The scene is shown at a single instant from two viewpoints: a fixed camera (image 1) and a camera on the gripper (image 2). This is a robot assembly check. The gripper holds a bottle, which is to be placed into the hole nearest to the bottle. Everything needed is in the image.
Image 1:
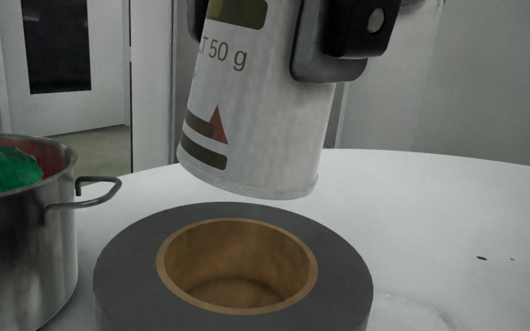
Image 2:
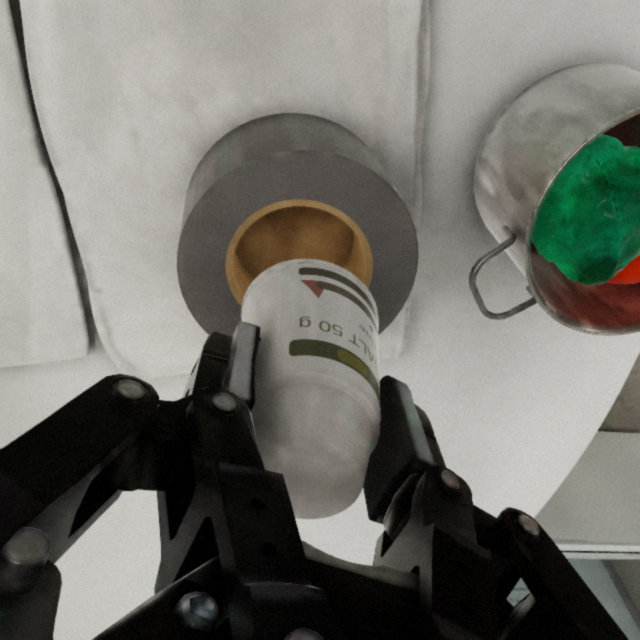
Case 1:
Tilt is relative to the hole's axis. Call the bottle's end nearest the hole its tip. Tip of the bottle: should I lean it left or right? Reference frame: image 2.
Left.

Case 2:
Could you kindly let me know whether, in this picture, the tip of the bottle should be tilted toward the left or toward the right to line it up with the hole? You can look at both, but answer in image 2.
The tip should be tilted toward the left.

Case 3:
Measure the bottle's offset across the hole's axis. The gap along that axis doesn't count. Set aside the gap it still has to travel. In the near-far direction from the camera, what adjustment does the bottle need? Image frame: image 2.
Move it nearer the camera.

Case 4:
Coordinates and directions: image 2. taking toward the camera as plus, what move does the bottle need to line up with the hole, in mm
+1.0 mm

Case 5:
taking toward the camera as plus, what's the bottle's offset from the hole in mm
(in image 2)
-1.0 mm
